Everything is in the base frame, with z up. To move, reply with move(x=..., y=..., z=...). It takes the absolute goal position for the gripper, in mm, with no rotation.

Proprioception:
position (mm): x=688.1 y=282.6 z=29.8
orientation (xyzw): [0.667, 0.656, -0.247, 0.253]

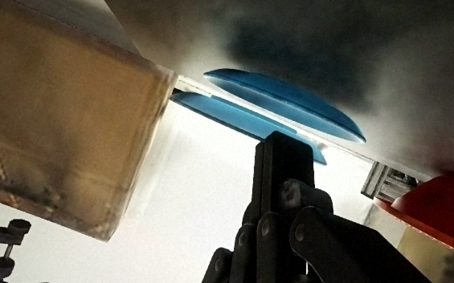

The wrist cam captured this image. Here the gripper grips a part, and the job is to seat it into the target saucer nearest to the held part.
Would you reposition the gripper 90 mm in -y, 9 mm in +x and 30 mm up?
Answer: move(x=697.1, y=192.6, z=59.8)

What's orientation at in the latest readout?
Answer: [0.667, 0.656, -0.247, 0.253]
